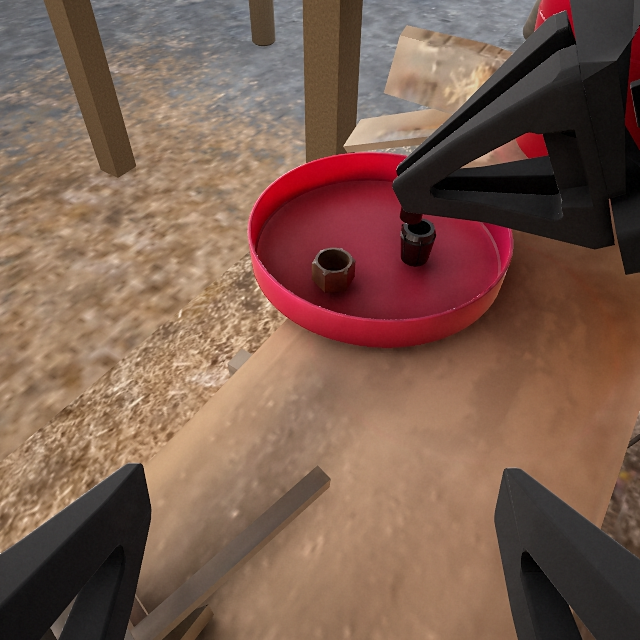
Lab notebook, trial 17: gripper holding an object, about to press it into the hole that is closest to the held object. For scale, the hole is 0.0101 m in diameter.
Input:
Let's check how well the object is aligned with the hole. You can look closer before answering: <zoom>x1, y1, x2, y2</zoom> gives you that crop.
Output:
<zoom>360, 180, 460, 280</zoom>
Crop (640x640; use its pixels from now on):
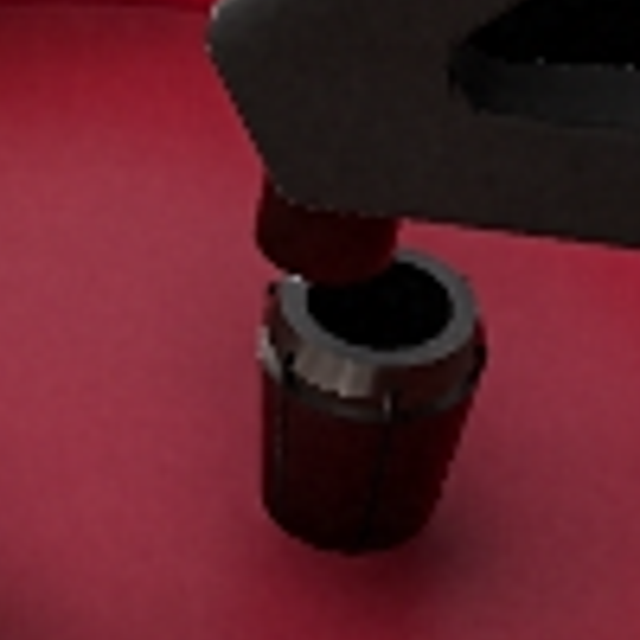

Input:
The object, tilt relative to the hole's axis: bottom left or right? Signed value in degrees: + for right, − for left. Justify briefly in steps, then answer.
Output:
Bottom at [322, 243]
10 mm back along its center line: [349, 122]
If it were straight, that would be at [341, 121]
The difference has a component of 8.5 px right
At about 15.44 px/mm, that's 8.5 / 15.44 = 0.6 mm
Its top leans asin(0.6 / 10) = 3° that way, so its bottom points left
So: -3

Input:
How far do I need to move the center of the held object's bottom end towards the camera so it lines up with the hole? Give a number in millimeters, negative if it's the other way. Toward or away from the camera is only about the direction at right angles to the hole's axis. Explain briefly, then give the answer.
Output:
Bottom at [322, 243], hole at [379, 303]
Gap along the axis ≈ 6.3 mm
Pushed straight in, it lands at [311, 317]
Its miss has a component of 22.5 px towards the camera
Scale that way ≈ 9.15 px/mm
Offset = 22.5 / 9.15 = 2.5 mm
So: -2.5

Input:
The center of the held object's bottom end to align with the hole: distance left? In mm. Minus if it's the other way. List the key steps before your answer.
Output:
Bottom at [322, 243], hole at [379, 303]
Gap along the axis ≈ 6.3 mm
Pushed straight in, it lands at [311, 317]
Its miss has a component of 64.3 px left
Scale that way ≈ 14.66 px/mm
Offset = 64.3 / 14.66 = 4.4 mm
So: -4.4
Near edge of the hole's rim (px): [372, 350]
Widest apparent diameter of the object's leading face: 143 px
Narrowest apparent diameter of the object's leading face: 88 px
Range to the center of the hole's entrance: 25.4 cm
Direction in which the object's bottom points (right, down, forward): [-0.06, 0.66, 0.75]
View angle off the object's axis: 53°
